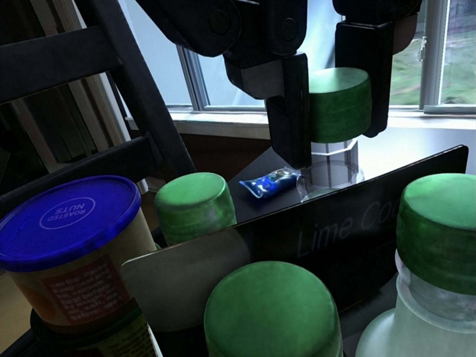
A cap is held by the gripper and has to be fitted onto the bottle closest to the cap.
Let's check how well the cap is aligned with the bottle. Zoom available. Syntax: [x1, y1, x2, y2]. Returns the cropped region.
[260, 80, 410, 230]
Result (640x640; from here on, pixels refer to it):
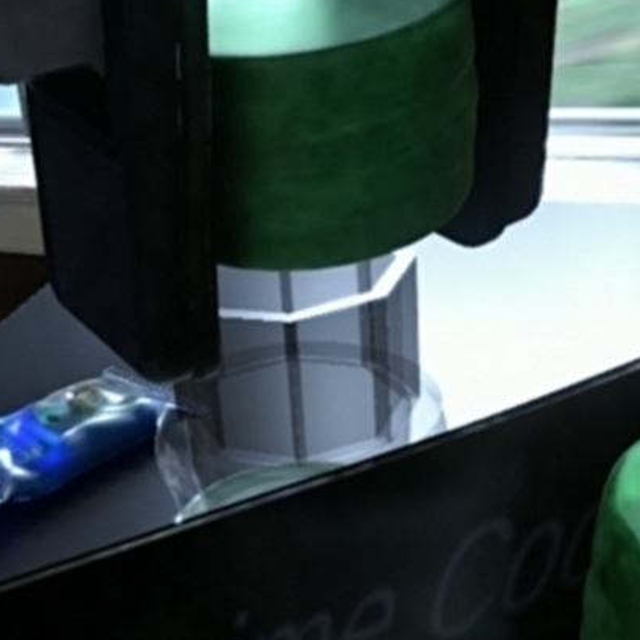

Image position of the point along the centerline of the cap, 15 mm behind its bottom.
(296, 28)

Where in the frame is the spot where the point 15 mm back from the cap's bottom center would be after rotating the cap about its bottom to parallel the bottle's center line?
(295, 22)

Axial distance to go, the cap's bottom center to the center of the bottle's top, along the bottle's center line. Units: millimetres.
5.6 mm

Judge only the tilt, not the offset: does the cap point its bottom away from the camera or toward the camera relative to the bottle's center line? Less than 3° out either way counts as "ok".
away

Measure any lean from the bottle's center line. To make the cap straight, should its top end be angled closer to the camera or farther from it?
It should be angled farther from the camera.

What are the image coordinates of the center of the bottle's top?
(285, 267)

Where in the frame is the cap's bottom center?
(306, 201)

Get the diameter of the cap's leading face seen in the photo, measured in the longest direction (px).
321 px

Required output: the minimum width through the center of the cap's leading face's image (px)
139 px

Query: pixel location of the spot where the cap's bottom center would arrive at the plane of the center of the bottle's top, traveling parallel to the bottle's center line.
(310, 263)

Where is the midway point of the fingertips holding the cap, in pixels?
(294, 263)
